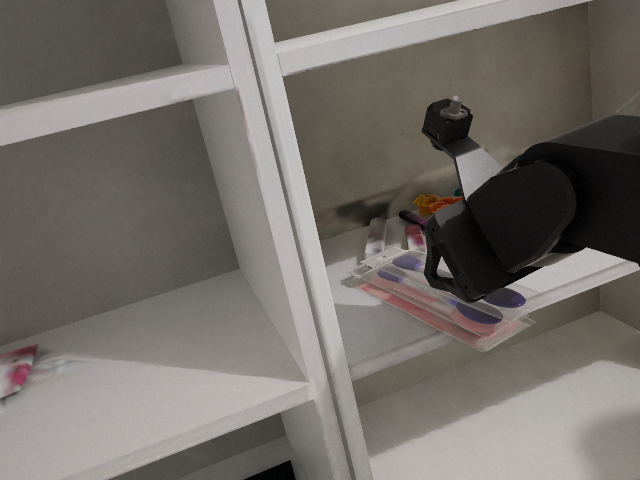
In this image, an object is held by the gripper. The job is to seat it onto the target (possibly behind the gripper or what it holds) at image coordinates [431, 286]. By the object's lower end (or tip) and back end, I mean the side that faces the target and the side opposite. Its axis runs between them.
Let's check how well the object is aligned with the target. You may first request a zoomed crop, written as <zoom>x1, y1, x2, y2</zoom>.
<zoom>350, 130, 620, 400</zoom>
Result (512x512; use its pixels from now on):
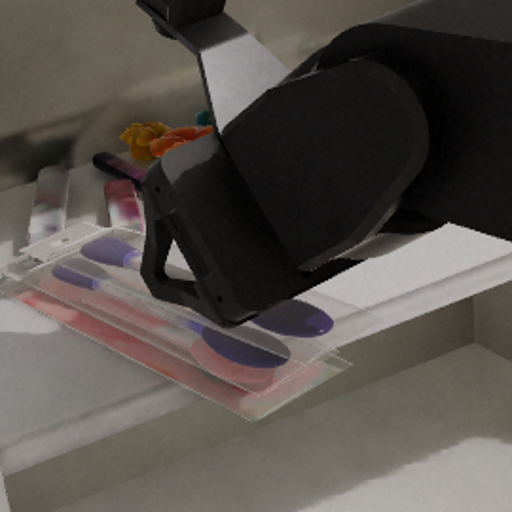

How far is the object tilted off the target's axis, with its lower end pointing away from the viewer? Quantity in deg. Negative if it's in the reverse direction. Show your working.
Lower end at (171, 283)
10 mm back along its center line: (168, 263)
If it were straight, that would be at (168, 263)
The difference has a component of 0.1 px away from the viewer
At about 0.94 px/mm, that's 0.1 / 0.94 = 0.1 mm
Its back end leans asin(0.1 / 10) = 1° that way, so its lower end points toward the viewer
So: -1

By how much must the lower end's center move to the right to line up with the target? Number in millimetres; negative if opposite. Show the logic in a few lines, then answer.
Lower end at (171, 283), target at (154, 296)
Gap along the axis ≈ 2.9 mm
Pushed straight on, it lands at (172, 288)
Its miss has a component of 18.7 px to the right
Scale that way ≈ 2.2 px/mm
Offset = 18.7 / 2.2 = 8.5 mm
So: -8.5

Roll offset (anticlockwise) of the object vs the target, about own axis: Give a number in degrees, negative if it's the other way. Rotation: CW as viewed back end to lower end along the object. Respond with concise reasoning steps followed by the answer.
Across its lower end, its midline runs from (134, 301) to (206, 265)
Matched to the target, that would run from (134, 301) to (206, 265)
So it's rolled about 0°
So: 0
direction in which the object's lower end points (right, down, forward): [0.22, 0.92, 0.34]
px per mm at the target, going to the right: 2.2
